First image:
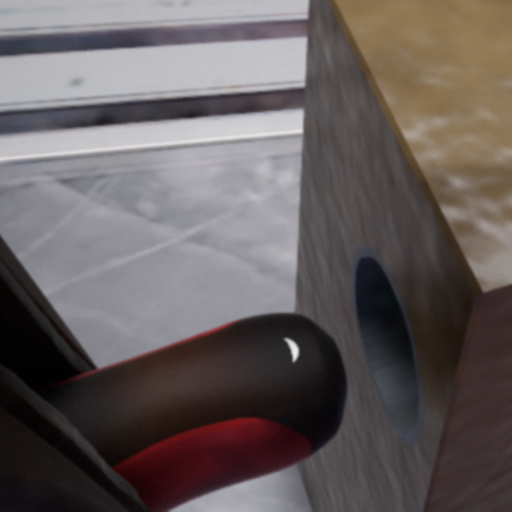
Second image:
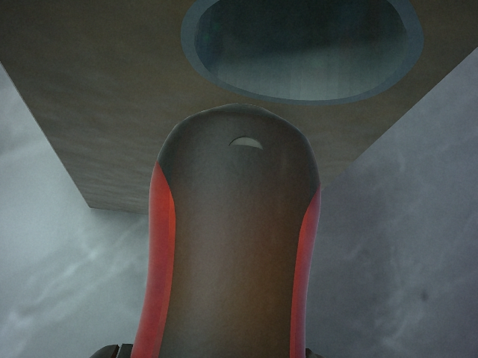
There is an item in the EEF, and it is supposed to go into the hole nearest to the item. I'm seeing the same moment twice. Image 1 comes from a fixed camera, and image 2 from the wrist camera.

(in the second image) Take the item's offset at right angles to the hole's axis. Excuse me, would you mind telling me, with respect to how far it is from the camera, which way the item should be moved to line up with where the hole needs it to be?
Nearer the camera
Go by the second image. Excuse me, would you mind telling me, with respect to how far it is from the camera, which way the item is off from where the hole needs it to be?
Too far from the camera
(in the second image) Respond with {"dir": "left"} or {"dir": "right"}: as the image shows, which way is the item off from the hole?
{"dir": "left"}
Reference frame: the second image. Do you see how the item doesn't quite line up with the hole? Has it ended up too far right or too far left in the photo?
It's ended up too far left.
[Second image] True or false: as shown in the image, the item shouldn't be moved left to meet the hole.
True
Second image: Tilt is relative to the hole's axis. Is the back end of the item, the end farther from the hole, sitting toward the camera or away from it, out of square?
Away from it
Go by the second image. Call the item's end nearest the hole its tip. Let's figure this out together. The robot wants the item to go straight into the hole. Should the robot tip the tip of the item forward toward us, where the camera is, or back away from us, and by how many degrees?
Back away from us, 6 degrees.
